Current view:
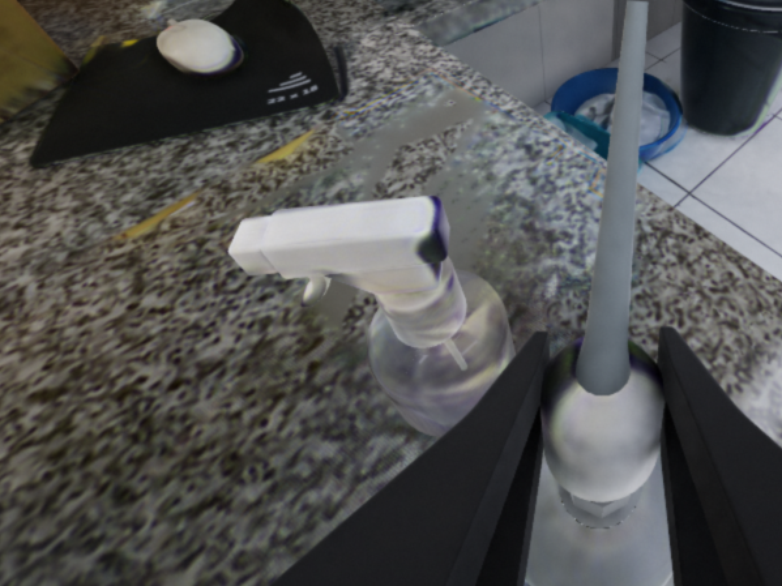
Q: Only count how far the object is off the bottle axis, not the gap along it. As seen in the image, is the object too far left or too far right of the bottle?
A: Too far left
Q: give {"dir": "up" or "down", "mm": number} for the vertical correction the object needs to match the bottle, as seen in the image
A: {"dir": "up", "mm": 1.6}
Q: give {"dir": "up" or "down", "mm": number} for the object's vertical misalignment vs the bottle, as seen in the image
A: {"dir": "down", "mm": 1.6}
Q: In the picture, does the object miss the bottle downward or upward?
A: It misses downward in the picture.
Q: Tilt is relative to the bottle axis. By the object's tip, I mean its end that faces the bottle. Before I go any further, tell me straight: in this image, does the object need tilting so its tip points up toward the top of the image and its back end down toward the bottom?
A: Yes
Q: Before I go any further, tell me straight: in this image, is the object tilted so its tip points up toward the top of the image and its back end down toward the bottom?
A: No
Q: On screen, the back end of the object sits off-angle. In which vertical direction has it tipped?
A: Up
